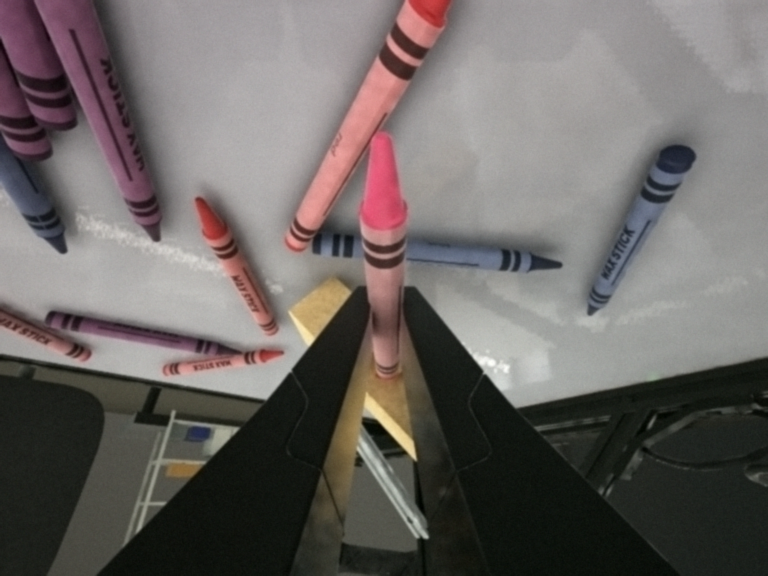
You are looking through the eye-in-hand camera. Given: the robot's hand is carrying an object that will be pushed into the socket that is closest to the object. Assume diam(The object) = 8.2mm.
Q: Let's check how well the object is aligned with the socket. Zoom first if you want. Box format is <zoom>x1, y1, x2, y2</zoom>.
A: <zoom>340, 320, 440, 420</zoom>
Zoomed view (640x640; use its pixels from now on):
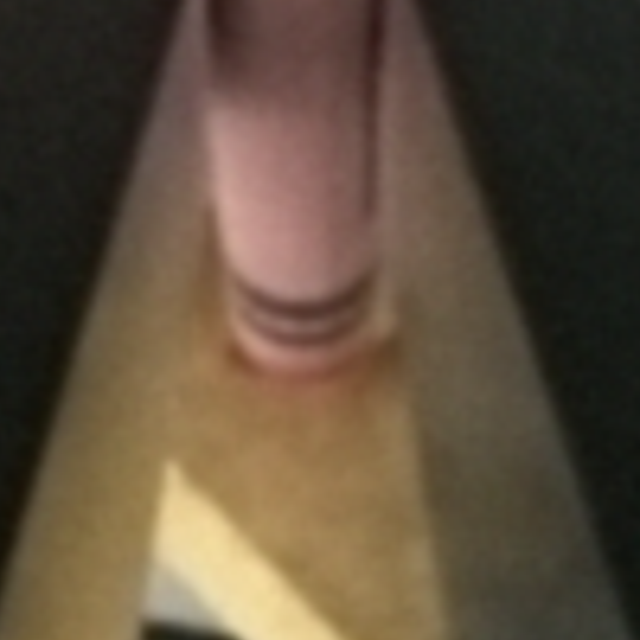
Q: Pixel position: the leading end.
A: (304, 316)
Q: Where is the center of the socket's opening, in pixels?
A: (297, 270)
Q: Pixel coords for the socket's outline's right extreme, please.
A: (409, 263)
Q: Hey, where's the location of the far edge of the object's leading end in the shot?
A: (300, 246)
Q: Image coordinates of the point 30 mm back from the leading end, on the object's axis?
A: (298, 86)
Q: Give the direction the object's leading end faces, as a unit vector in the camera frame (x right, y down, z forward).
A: [0.02, 0.53, 0.85]
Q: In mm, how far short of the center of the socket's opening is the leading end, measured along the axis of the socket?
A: 1 mm
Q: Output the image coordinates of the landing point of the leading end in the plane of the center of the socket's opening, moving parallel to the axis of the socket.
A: (305, 322)
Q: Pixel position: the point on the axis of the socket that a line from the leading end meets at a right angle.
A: (296, 263)
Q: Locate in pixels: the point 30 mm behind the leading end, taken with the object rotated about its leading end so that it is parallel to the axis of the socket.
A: (290, 95)
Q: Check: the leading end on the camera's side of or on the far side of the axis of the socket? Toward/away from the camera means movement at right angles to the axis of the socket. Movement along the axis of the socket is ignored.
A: Camera's side
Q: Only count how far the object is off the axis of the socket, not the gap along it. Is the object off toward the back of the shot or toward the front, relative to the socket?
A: Toward the front
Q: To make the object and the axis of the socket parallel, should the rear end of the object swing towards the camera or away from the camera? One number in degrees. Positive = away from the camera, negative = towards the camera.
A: -1
